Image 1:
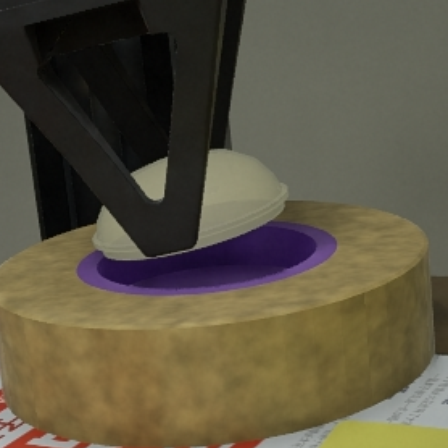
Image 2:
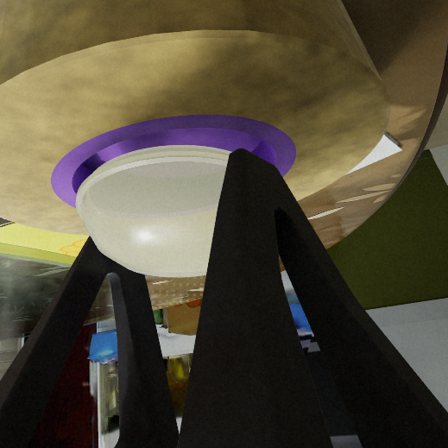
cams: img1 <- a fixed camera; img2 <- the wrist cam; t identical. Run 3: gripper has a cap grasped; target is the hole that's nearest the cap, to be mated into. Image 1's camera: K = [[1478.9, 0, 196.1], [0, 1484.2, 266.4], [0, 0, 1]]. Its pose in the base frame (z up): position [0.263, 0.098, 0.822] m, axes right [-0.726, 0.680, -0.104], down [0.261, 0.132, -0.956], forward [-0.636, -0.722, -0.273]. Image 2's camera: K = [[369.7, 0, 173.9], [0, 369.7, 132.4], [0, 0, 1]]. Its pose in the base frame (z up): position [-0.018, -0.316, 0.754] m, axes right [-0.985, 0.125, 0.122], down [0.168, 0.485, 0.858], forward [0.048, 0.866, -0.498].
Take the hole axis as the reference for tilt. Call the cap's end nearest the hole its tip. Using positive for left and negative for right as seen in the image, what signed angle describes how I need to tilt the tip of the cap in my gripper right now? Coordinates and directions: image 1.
9°
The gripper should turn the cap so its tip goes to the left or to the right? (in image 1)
So the tip goes to the left.
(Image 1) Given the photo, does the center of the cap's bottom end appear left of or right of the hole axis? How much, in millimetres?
left, 2.8 mm
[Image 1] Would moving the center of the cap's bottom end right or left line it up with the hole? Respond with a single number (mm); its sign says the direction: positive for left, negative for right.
-2.8
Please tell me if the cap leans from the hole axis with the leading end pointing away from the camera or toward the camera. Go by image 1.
toward
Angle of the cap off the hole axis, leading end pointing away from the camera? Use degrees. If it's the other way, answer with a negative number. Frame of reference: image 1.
-2
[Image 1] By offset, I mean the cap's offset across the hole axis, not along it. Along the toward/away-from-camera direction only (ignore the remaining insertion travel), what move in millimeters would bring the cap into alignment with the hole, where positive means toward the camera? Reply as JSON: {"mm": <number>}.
{"mm": 3.9}
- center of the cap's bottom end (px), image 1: (193, 227)
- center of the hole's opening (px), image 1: (206, 254)
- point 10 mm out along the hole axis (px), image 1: (202, 221)
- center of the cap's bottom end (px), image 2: (178, 197)
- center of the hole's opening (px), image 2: (175, 180)
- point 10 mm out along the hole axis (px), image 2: (180, 210)
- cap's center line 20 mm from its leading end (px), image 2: (180, 266)
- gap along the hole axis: 7.4 mm
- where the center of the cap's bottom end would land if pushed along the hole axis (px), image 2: (175, 174)
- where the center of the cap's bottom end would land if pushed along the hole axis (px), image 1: (196, 252)
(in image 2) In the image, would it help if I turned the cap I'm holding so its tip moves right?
No
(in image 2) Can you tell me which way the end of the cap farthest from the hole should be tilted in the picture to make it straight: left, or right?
Right
